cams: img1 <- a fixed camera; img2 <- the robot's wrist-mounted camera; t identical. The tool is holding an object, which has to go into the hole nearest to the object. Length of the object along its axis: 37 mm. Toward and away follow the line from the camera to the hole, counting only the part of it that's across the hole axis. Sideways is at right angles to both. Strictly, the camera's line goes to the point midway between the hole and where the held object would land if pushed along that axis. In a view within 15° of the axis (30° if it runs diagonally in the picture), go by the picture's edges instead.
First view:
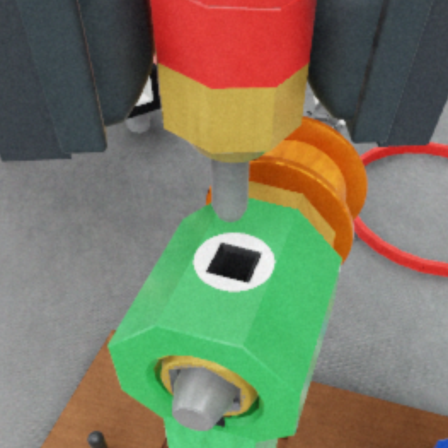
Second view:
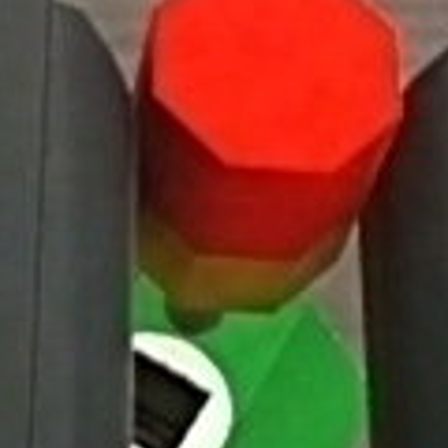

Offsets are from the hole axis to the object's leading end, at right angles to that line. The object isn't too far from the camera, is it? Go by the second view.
Yes, it is.
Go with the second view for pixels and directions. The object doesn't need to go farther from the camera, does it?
No, it doesn't.
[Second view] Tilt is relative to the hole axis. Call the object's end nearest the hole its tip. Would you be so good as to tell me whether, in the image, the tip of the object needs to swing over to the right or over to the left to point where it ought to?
It needs to swing 2° over to the left.
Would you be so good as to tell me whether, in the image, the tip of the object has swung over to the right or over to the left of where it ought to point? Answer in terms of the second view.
It has swung 2° over to the right.
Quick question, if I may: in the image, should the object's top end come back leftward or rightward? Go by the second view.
It should come back 2° rightward.
